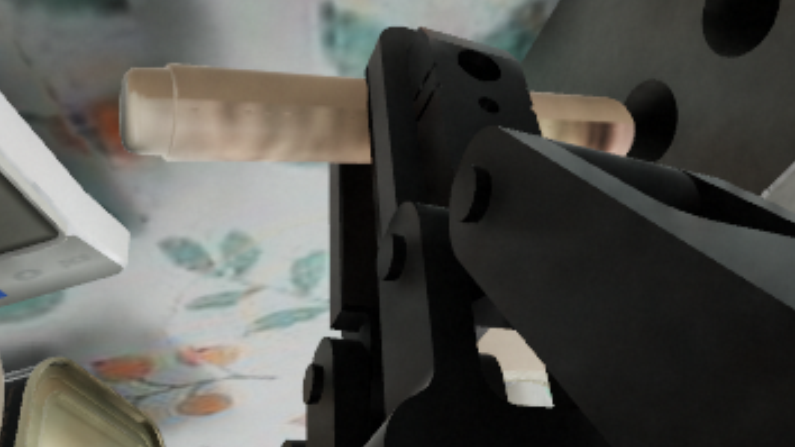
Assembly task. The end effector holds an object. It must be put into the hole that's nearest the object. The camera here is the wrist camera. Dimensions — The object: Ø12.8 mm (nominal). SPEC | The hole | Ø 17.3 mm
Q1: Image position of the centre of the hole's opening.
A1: (646, 122)

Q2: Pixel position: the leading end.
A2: (620, 132)

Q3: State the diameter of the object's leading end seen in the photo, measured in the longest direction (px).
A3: 55

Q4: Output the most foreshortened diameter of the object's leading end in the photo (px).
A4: 39

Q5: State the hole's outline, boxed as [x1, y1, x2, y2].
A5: [618, 79, 677, 165]

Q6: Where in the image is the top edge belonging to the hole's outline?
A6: (654, 79)

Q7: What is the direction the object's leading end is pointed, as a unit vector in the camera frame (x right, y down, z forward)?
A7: [0.85, 0.03, 0.53]

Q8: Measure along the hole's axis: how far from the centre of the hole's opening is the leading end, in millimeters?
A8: 9.0 mm

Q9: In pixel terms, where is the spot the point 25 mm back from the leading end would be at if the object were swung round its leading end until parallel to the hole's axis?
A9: (506, 114)

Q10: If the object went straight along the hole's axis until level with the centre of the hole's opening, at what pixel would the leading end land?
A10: (656, 138)

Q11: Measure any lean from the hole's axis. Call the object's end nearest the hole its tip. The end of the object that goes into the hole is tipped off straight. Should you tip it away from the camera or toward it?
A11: toward

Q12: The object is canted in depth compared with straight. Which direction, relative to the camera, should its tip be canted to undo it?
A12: Toward the camera

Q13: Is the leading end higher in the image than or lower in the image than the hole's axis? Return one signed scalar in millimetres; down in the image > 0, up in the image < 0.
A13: 2.8

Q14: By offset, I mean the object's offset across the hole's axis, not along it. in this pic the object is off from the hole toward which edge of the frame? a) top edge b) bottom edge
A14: b

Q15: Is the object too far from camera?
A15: No

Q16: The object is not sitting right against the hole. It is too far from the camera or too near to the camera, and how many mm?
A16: Too near to the camera, by 3.8 mm.

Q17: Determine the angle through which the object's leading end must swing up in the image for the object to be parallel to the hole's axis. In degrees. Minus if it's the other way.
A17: -4.7

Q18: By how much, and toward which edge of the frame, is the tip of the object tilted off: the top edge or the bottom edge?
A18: 4.7° toward the top edge
